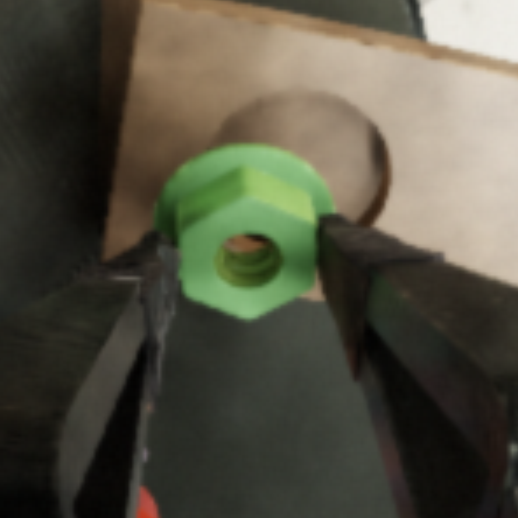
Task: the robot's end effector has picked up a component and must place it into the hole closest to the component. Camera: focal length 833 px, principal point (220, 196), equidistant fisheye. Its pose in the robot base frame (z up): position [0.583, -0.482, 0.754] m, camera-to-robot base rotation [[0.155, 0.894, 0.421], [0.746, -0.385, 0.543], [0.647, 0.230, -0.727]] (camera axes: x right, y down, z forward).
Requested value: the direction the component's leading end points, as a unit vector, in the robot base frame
[-0.12, 0.64, -0.76]
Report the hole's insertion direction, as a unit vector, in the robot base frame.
[0.00, 0.65, -0.76]
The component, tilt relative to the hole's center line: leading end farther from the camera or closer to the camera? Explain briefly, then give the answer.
If it were straight, the component would be seen about 27° from end-on
It's seen about 34° from end-on
Its tail end leans 34 - 27 = 7° farther from the camera, so its leading end points closer to the camera
Answer: closer
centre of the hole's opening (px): (297, 180)
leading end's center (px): (243, 221)
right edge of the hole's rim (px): (391, 166)
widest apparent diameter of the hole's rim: 191 px
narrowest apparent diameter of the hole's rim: 173 px
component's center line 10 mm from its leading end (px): (247, 251)
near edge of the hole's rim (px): (284, 90)
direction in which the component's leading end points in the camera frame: [-0.04, -0.52, 0.85]
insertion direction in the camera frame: [-0.01, -0.42, 0.91]
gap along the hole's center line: 16.0 mm
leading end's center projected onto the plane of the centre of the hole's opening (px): (241, 186)
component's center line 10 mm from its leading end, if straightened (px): (245, 246)
